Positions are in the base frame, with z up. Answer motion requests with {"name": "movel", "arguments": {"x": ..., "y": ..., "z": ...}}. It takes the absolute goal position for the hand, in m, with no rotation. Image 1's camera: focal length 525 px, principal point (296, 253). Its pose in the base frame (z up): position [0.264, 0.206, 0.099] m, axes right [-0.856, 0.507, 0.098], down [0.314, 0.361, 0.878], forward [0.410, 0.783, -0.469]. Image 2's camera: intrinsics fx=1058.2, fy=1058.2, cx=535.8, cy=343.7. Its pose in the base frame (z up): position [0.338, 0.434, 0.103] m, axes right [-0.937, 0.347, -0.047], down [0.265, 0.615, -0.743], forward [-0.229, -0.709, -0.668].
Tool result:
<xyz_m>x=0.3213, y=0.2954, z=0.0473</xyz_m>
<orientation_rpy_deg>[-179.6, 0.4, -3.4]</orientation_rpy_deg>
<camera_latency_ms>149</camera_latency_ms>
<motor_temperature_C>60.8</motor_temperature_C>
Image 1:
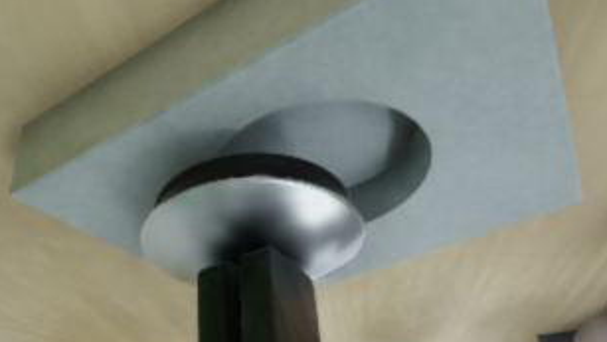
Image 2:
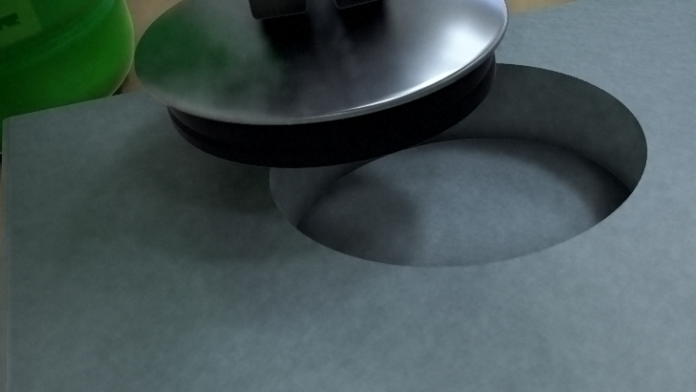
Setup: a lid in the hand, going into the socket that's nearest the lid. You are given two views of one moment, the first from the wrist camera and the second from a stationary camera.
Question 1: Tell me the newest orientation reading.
[-179.6, 0.4, -3.4]
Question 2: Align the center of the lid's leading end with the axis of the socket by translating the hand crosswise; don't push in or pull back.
{"name": "movel", "arguments": {"x": 0.3069, "y": 0.3050, "z": 0.0473}}
